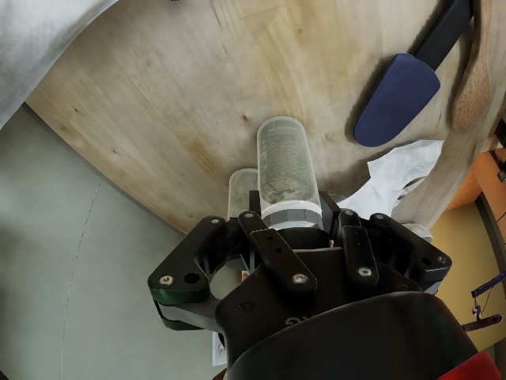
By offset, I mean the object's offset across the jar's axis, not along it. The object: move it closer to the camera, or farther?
Farther

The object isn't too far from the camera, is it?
No, it isn't.
